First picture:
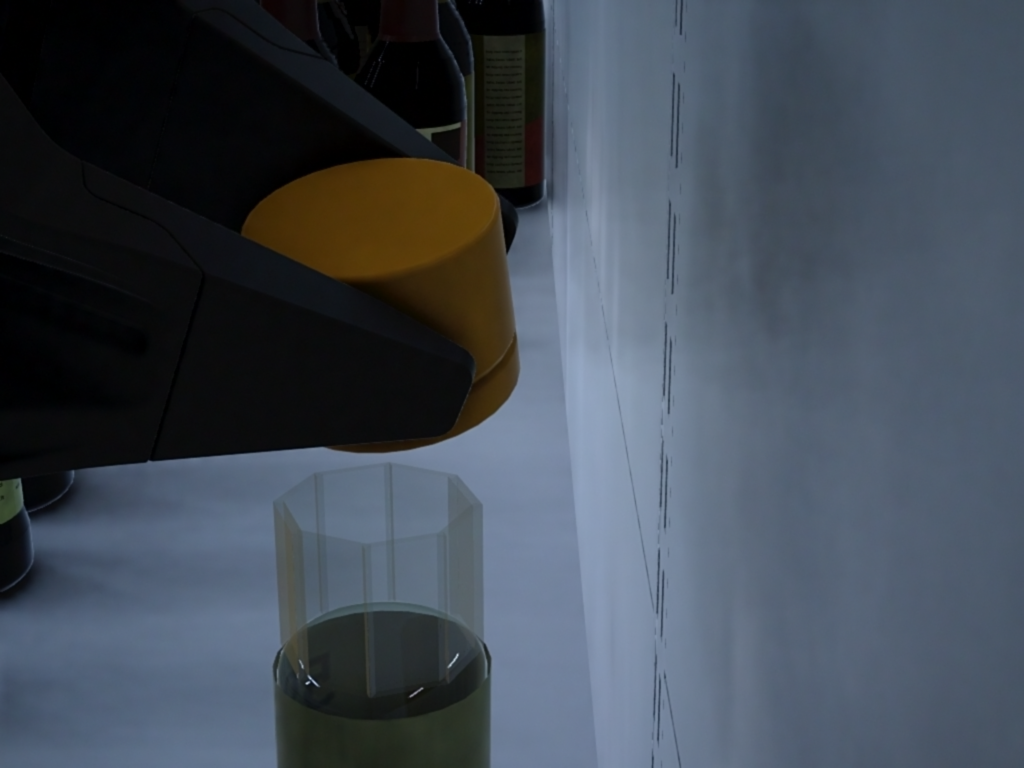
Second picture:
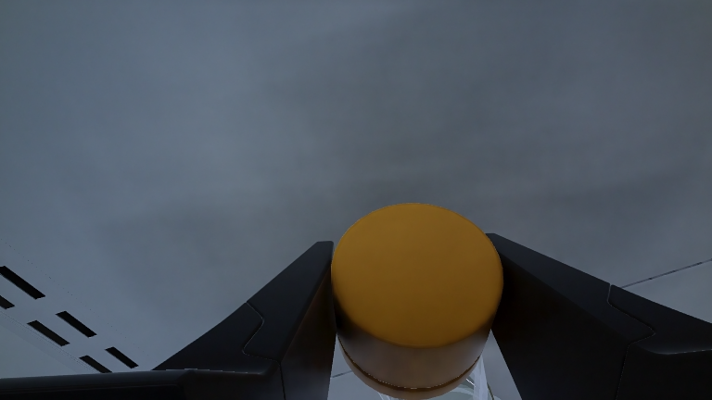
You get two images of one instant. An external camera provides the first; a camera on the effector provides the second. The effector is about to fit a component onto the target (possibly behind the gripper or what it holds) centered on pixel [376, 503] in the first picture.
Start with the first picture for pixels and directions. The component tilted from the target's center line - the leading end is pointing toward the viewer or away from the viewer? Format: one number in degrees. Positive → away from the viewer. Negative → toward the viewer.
12
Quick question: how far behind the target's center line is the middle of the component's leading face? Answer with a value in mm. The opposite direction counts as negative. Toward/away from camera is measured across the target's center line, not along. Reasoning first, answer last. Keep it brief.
The first picture: leading end at x=395, y=382, target at x=376, y=503
The second picture: leading end at x=409, y=326, target at x=427, y=369
Let g be the gap along the axis, d the offset away from the first picture's camera, and s the offset to the right in the first picture
s ≈ 3.0 mm
In the first picture it looks 15.9 mm out along the axis: 0.91 g + 0.41 d = 15.9
In the second picture it looks -0.5 mm across the axis (right is positive): -1.0 d - 0.03 s = -0.5
Solving: g = 17.3 mm, d = 0.4 mm
Final answer: 0.4
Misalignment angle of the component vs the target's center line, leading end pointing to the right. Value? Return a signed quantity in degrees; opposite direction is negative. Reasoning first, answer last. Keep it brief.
Leading end at x=395, y=382
20 mm back along its center line: x=373, y=251
If it were straight, that would be at x=391, y=237
The difference has a component of 18.7 px to the left
At about 7.82 px/mm, that's 18.7 / 7.82 = 2.4 mm
Its top leans asin(2.4 / 20) = 7° that way, so its leading end points to the right
Final answer: 7
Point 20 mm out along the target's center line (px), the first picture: x=372, y=365
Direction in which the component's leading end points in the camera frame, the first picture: [0.10, 0.84, 0.54]
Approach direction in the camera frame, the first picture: [0.00, 0.94, 0.35]
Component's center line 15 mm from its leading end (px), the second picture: x=413, y=293
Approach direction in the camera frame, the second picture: [0.27, 0.69, 0.67]
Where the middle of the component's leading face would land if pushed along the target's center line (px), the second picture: x=421, y=359
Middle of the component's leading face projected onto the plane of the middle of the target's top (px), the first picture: x=398, y=501
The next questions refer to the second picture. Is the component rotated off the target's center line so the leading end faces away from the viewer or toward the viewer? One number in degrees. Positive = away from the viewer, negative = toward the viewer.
7
